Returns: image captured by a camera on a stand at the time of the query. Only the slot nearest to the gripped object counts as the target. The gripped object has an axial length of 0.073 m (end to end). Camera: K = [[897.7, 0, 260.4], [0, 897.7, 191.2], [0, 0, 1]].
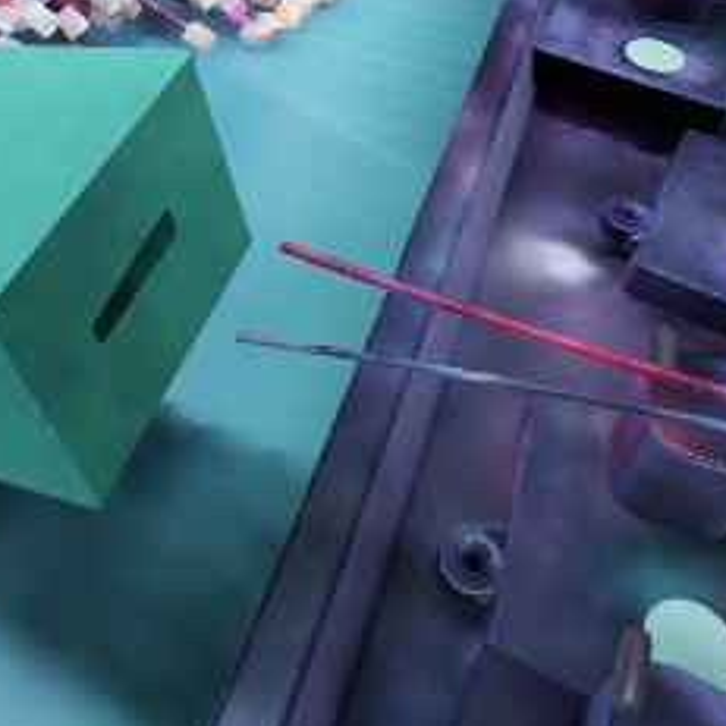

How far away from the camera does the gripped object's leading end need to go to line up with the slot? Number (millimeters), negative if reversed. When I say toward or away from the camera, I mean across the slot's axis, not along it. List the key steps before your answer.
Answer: Leading end at [259, 288], slot at [136, 273]
Gap along the axis ≈ 9.1 mm
Pushed straight in, it lands at [176, 276]
Its miss has a component of 39.0 px away from the camera
Scale that way ≈ 5.65 px/mm
Offset = 39.0 / 5.65 = 6.9 mm
Final answer: -6.9
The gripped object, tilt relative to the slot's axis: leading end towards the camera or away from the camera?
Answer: Towards
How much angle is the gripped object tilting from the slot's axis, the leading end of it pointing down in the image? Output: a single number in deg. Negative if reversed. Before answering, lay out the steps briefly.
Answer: Leading end at [259, 288]
30 mm back along its center line: [595, 378]
If it were straight, that would be at [600, 340]
The difference has a component of 39.3 px down in the image
At about 12.55 px/mm, that's 39.3 / 12.55 = 3.1 mm
Its rear end leans asin(3.1 / 30) = 6° that way, so its leading end points up in the image
Final answer: -6
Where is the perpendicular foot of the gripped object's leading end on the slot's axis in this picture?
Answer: [225, 287]
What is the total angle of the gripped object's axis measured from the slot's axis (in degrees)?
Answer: 10 degrees
